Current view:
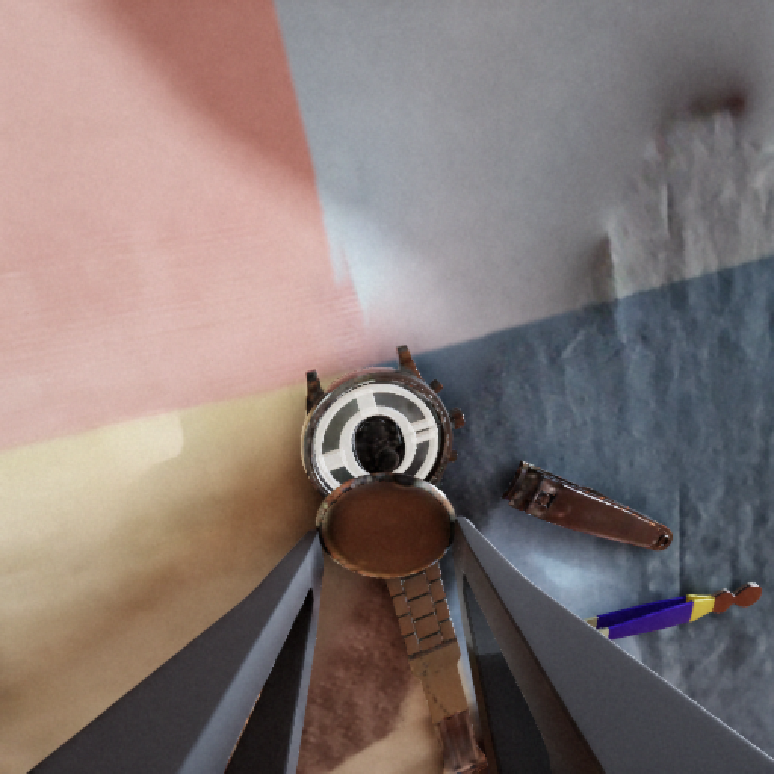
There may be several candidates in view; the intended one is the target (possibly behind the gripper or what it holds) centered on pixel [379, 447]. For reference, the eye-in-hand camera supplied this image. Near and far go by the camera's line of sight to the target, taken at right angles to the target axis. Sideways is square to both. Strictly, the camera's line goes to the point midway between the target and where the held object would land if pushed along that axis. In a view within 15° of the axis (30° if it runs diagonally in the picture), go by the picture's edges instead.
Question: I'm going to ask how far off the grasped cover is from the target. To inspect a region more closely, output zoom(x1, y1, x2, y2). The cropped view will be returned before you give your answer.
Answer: zoom(170, 280, 580, 690)
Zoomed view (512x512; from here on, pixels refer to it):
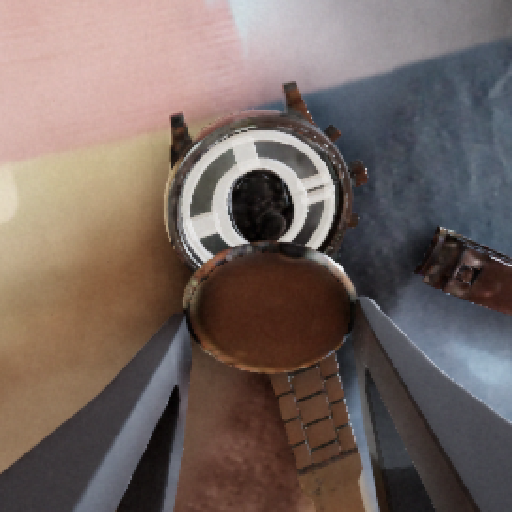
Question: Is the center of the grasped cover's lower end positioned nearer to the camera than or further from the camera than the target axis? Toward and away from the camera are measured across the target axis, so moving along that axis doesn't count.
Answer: Further
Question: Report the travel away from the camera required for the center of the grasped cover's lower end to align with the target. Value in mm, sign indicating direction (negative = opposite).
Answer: -19.9
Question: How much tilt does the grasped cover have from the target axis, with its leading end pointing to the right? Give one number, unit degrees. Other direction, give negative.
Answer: 16
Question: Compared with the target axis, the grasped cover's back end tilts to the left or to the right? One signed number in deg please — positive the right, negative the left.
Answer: -16
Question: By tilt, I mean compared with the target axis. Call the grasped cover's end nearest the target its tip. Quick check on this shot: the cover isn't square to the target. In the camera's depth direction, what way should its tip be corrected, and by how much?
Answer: Away from the camera, 7°
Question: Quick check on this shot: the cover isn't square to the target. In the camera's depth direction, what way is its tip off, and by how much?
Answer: Toward the camera, 7°
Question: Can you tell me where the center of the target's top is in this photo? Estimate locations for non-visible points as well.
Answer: (261, 209)
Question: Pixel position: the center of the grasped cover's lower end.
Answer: (270, 308)
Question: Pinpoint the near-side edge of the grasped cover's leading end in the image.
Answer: (236, 243)
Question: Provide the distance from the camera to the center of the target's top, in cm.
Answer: 11.1 cm
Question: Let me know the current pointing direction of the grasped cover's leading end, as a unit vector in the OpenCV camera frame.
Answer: [0.00, -0.43, 0.90]
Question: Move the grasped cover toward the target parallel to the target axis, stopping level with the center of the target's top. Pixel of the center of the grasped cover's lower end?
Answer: (264, 292)
